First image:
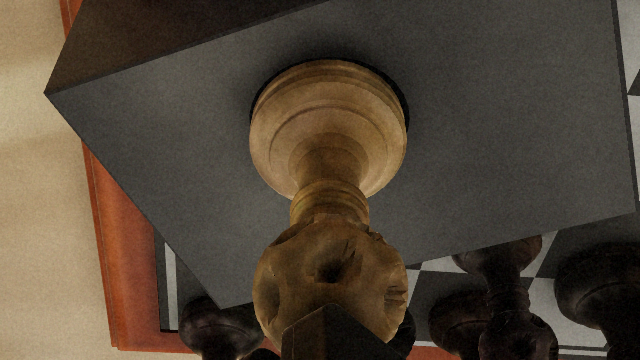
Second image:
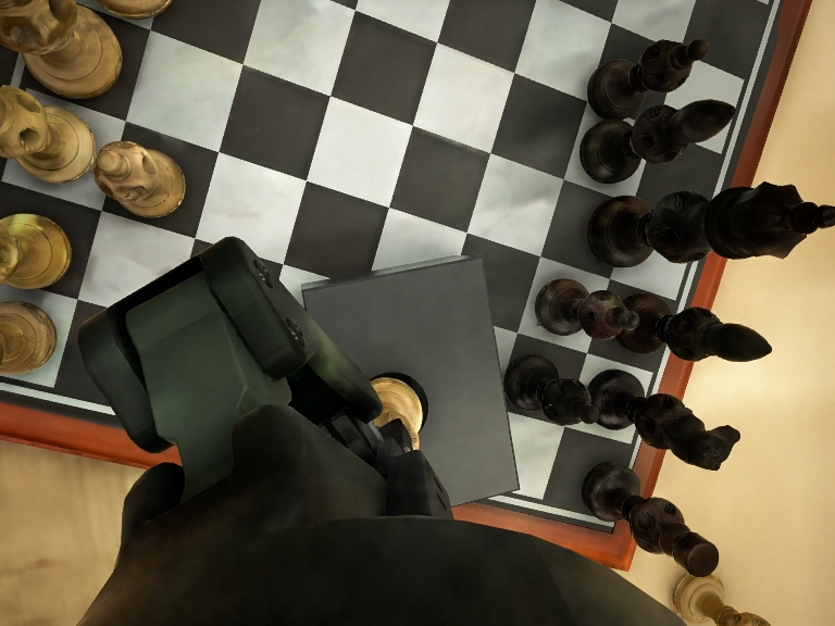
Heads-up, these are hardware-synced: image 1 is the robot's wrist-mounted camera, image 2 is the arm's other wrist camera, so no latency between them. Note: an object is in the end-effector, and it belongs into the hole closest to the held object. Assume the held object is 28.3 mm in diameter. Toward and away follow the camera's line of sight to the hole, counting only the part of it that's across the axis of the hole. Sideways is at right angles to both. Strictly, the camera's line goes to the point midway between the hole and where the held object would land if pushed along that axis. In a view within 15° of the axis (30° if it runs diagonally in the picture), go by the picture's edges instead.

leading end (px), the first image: (327, 125)
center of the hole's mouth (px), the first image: (329, 122)
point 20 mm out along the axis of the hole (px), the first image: (330, 197)
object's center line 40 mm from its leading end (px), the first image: (333, 275)
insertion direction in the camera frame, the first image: [0.00, -0.70, 0.71]
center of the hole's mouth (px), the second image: (391, 409)
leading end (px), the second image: (385, 412)
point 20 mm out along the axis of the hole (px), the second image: (399, 423)
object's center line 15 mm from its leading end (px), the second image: (386, 421)
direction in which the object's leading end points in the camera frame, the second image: [-0.05, -0.06, 1.00]
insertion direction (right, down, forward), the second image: [-0.19, -0.09, 0.98]
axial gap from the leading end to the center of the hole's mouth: 3.9 mm
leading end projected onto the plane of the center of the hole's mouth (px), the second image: (384, 409)
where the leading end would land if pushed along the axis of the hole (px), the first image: (327, 112)

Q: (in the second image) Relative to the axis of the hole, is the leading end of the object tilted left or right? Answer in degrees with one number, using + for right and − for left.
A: 6

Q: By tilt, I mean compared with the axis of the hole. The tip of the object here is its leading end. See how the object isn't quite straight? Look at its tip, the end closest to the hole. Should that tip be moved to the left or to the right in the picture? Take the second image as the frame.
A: Left

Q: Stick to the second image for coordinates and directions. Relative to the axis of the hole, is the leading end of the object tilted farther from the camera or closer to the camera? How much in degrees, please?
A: farther, 6°

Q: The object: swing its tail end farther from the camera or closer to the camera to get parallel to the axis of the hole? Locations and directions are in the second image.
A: farther

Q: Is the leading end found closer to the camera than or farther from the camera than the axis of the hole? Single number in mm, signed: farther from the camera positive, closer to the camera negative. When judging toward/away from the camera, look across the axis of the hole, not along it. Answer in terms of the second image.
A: -1.4

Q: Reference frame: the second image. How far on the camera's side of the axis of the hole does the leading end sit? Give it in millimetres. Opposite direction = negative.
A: 1.4

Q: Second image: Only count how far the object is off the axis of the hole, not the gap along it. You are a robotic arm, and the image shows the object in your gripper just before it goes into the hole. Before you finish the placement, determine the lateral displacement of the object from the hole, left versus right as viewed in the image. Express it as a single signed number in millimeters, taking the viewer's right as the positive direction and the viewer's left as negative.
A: -2.3 mm

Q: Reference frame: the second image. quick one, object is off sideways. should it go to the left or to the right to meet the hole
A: to the right

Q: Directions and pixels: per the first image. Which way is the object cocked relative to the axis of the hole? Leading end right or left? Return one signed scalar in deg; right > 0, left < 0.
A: -1

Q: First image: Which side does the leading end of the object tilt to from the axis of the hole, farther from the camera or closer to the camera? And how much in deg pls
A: farther, 8°

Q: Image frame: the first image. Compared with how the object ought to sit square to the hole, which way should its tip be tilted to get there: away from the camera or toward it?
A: Toward it
